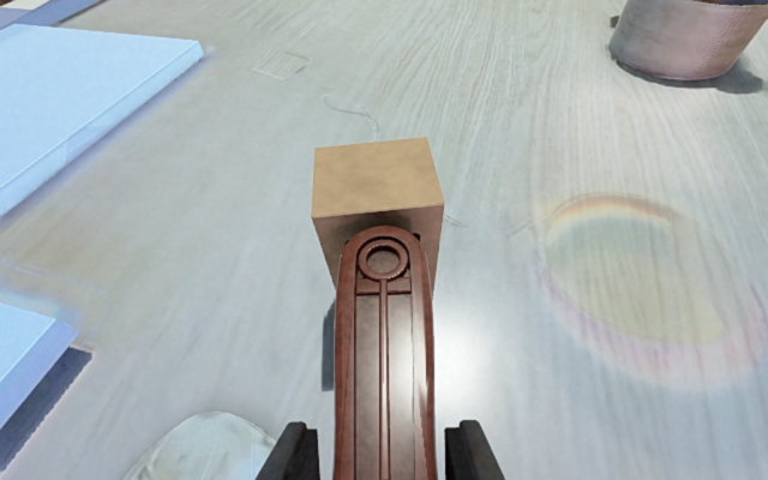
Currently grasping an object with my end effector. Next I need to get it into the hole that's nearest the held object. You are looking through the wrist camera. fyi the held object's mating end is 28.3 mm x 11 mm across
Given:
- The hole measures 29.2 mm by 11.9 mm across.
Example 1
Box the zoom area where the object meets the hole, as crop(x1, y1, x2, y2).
crop(140, 100, 520, 480)
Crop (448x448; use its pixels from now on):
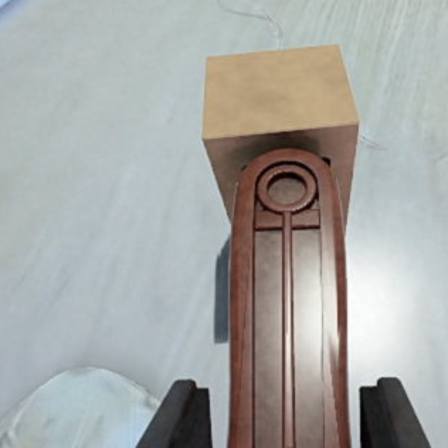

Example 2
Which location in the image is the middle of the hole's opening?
(286, 172)

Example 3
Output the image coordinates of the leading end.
(287, 157)

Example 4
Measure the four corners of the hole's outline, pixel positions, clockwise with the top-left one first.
(239, 165), (331, 156), (330, 178), (244, 186)

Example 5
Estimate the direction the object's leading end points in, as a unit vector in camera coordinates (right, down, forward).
[-0.01, -0.78, 0.62]

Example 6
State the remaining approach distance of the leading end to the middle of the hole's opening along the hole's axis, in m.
0.0046 m

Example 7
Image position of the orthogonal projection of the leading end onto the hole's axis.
(287, 183)

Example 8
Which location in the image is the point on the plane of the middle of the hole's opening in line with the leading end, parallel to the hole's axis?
(285, 145)

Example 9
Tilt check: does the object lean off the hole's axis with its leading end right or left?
Right

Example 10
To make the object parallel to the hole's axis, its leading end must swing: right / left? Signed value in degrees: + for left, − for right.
5

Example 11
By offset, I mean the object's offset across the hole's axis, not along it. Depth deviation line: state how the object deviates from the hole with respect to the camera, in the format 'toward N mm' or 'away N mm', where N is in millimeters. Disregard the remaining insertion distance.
toward 13.5 mm

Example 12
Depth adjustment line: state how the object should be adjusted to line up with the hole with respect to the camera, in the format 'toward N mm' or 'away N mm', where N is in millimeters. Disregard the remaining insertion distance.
away 13.5 mm
